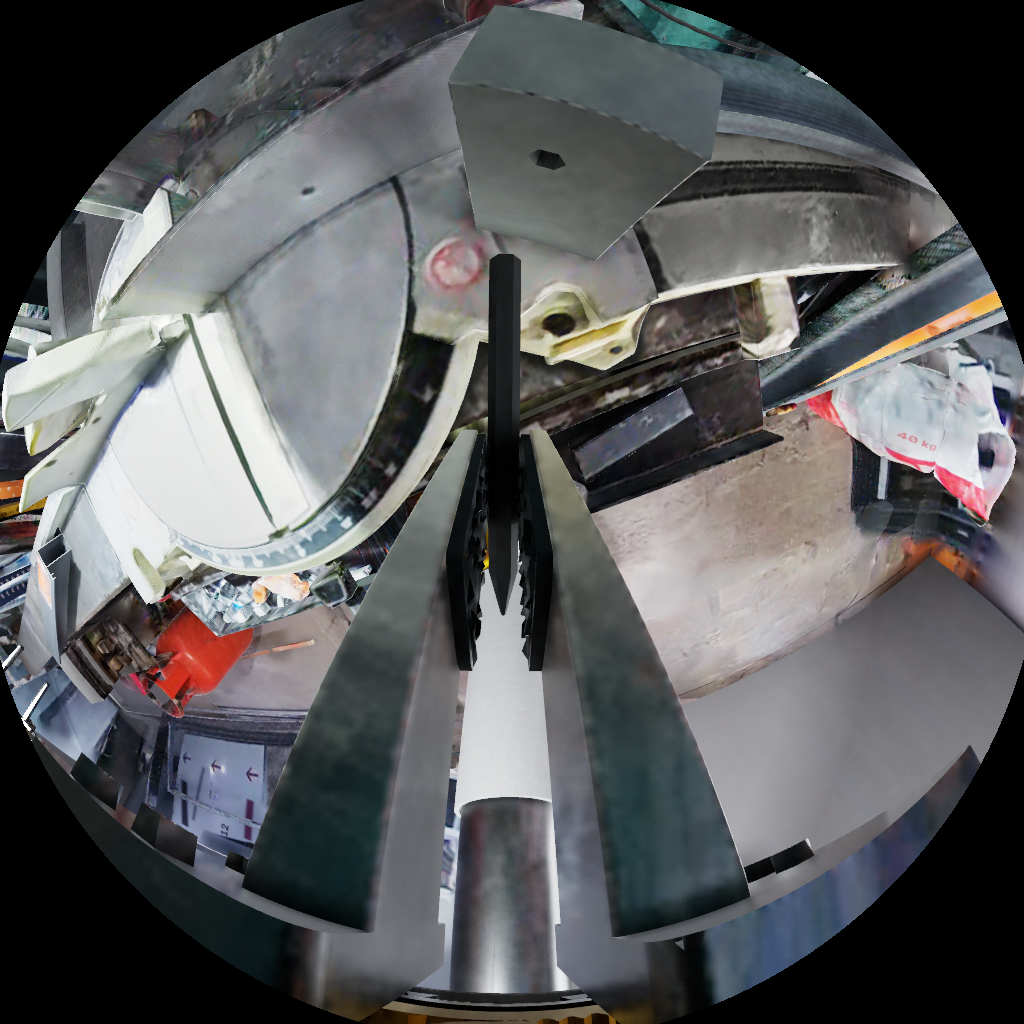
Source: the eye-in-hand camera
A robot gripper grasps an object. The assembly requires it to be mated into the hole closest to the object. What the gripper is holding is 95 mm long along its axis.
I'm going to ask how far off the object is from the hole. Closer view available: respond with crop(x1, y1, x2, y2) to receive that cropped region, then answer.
crop(310, 130, 650, 470)
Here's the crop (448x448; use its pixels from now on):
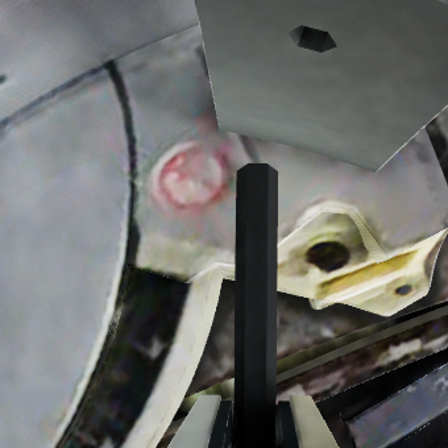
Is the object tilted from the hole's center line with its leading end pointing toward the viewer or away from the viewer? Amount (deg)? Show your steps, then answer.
If it were straight, the object would be seen about 74° from end-on
It's seen about 66° from end-on
Its back end leans 74 - 66 = 8° toward the viewer, so its leading end points away from the viewer
=> 8° away
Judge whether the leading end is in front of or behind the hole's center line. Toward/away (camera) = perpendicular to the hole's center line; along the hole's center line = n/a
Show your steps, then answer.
Leading end at [257, 169], hole at [312, 39]
Gap along the axis ≈ 31.4 mm
Pushed straight in, it lands at [300, 41]
Its miss has a component of 5.3 px away from the viewer
Scale that way ≈ 2.33 px/mm
Offset = 5.3 / 2.33 = 2.3 mm
=> behind
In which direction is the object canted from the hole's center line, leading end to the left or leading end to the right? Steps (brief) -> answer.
Leading end at [257, 169]
50 mm back along its center line: [254, 425]
If it were straight, that would be at [191, 412]
The difference has a component of 62.5 px to the right
At about 5.17 px/mm, that's 62.5 / 5.17 = 12.1 mm
Its back end leans asin(12.1 / 50) = 14° that way, so its leading end points to the left
=> left
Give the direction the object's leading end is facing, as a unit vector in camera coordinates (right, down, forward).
[0.01, -0.96, -0.27]
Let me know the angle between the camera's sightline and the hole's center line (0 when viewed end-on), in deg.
58
